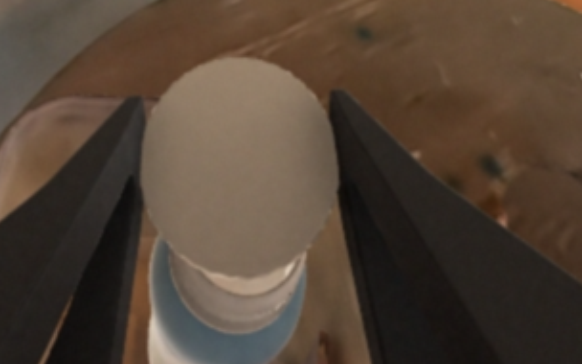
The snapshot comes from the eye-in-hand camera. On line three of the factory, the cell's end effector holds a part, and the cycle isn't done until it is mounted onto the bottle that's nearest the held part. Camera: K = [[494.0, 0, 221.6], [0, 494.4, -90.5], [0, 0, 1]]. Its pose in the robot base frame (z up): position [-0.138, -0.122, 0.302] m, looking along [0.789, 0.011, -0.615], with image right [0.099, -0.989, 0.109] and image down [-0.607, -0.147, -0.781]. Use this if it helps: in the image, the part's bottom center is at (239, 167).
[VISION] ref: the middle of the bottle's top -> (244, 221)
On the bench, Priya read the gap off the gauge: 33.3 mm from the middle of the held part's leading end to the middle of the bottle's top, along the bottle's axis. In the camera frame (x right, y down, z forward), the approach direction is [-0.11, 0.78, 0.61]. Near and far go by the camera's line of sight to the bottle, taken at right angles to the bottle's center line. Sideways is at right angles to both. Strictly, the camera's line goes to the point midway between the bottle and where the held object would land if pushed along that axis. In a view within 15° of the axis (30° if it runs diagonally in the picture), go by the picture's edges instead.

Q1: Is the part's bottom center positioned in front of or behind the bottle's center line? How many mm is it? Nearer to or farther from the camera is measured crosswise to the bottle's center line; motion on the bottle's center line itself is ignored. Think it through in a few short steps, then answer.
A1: Bottom at (239, 167), bottle at (244, 221)
Gap along the axis ≈ 33.3 mm
Pushed straight on, it lands at (223, 224)
Its miss has a component of 11.6 px toward the viewer
Scale that way ≈ 4.05 px/mm
Offset = 11.6 / 4.05 = 2.9 mm
Answer: In front, 2.9 mm

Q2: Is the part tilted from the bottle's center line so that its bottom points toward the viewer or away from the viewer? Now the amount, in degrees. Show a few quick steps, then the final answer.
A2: If it were straight, the part would be seen about 26° from end-on
It's seen about 11° from end-on
Its upper end leans 26 - 11 = 15° toward the viewer, so its bottom points away from the viewer
Answer: Away, 15°

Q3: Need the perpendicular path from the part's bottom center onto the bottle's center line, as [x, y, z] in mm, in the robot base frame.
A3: [1.5, -5.6, 0.0]

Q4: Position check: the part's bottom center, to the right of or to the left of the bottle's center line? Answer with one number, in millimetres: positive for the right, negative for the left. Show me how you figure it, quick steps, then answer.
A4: Bottom at (239, 167), bottle at (244, 221)
Gap along the axis ≈ 33.3 mm
Pushed straight on, it lands at (223, 224)
Its miss has a component of 19.5 px to the left
Scale that way ≈ 3.85 px/mm
Offset = 19.5 / 3.85 = 5.1 mm
Answer: -5.1

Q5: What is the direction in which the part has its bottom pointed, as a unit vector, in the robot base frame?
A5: [0.25, -0.13, -0.96]

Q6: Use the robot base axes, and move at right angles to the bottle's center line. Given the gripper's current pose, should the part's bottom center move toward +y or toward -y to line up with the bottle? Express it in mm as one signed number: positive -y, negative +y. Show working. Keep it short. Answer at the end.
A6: Move to the right ≈ 5.1 mm, along [-0.25, -0.97, 0.00]
Move away from the viewer ≈ 2.9 mm, along [0.97, -0.25, 0.00]
y: 5.1 × -0.97 + 2.9 × -0.25 = -5.7 mm
Answer: 5.7
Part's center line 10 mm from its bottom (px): (238, 156)
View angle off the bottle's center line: 21°
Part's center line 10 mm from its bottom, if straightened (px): (245, 145)
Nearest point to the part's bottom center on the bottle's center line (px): (264, 164)
